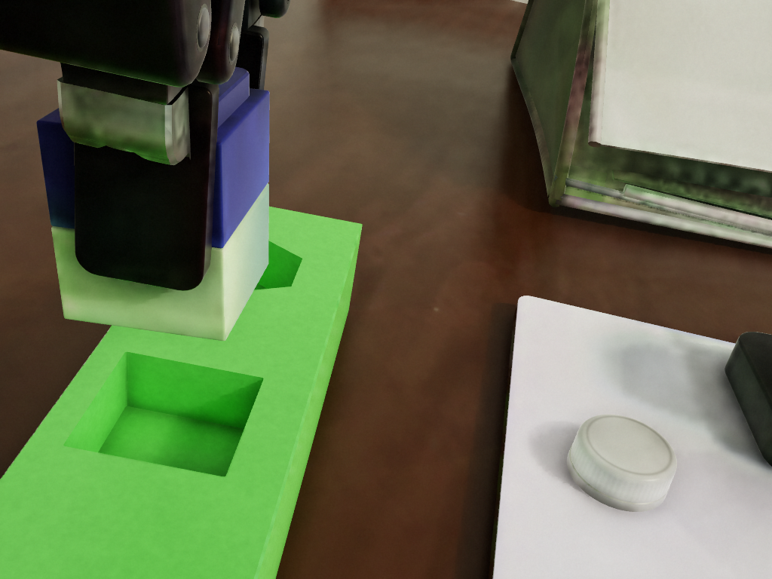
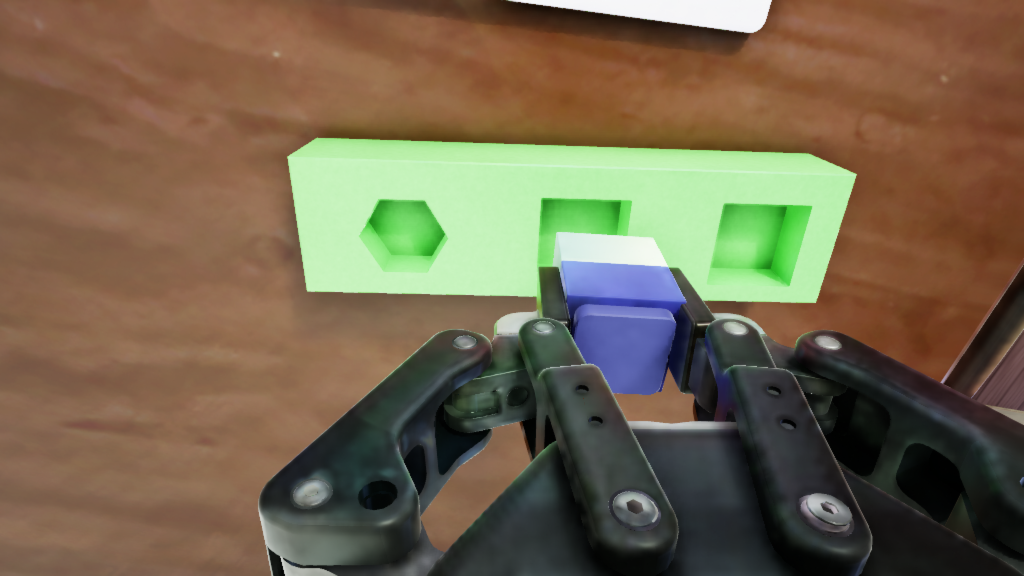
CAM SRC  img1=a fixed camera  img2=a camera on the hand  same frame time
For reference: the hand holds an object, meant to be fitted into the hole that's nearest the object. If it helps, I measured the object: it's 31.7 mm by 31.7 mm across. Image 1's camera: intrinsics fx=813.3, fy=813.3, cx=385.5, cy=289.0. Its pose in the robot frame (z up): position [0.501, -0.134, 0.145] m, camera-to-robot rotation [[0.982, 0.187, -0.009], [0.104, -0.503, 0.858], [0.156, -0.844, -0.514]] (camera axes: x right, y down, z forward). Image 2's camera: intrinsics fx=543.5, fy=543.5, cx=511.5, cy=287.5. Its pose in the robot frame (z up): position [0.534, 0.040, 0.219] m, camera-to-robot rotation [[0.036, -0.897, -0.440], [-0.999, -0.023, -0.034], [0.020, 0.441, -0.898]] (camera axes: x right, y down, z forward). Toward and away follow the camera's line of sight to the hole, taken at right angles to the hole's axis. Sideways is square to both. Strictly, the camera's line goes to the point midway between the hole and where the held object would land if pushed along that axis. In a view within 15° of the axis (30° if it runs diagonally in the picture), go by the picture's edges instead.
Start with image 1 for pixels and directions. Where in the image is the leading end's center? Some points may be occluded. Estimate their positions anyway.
[173, 290]

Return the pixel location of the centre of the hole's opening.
[171, 409]

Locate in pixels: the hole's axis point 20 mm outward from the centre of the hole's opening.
[173, 337]

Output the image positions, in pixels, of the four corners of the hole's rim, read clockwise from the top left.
[125, 351], [264, 377], [225, 477], [62, 445]

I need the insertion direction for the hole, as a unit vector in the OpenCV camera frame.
[-0.16, 0.84, 0.51]

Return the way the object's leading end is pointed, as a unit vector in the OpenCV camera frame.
[-0.08, 0.86, 0.50]

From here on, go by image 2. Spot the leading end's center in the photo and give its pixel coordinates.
[597, 276]

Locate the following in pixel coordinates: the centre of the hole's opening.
[582, 241]

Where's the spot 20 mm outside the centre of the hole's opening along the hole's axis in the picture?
[590, 262]

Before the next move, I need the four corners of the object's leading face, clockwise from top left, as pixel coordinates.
[556, 231], [653, 237], [635, 318], [546, 313]

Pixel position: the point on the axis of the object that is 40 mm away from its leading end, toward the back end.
[617, 348]

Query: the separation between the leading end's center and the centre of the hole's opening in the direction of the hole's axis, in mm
33 mm

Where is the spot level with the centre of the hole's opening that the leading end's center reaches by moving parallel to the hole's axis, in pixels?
[584, 241]

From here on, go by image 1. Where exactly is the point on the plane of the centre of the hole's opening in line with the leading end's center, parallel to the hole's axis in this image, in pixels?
[170, 411]

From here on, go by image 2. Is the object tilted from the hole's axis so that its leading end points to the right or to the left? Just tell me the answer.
right

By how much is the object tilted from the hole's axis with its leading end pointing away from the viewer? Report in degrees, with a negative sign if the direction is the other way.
-3.9

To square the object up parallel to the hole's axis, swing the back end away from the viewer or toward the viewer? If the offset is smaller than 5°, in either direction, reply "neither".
neither

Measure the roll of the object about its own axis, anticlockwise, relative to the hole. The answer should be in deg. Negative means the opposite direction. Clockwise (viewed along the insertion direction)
-1.8
